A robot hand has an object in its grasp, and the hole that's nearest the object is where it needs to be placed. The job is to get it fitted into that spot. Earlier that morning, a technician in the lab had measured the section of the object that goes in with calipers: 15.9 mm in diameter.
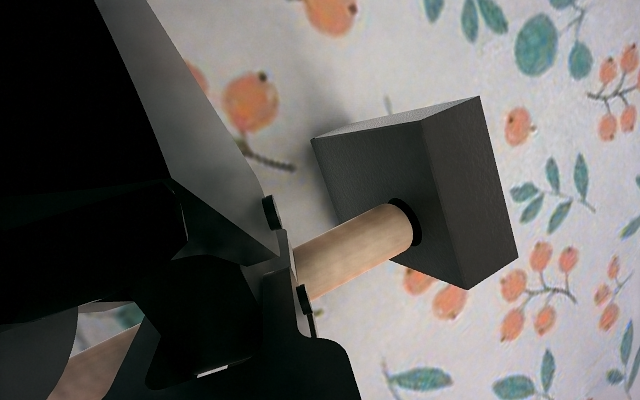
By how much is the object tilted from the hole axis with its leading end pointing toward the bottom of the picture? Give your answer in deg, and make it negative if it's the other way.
0
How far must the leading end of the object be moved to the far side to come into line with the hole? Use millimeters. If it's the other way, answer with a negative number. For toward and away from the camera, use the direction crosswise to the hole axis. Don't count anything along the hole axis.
3.2
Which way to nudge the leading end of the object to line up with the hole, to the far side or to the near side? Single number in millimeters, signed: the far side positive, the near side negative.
3.2
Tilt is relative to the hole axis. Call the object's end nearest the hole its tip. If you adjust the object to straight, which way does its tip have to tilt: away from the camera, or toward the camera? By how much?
Toward the camera, 3 degrees
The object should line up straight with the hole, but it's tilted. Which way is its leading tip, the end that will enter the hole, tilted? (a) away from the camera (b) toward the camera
a
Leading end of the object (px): (402, 222)
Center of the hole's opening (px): (403, 222)
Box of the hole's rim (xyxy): [386, 197, 422, 246]
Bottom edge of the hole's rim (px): (416, 246)
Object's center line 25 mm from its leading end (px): (336, 256)
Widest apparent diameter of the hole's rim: 54 px
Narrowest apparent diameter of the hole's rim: 26 px
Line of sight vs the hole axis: 60 deg
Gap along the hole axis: 2.3 mm
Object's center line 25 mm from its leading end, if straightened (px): (335, 257)
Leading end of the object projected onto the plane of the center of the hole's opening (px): (407, 219)
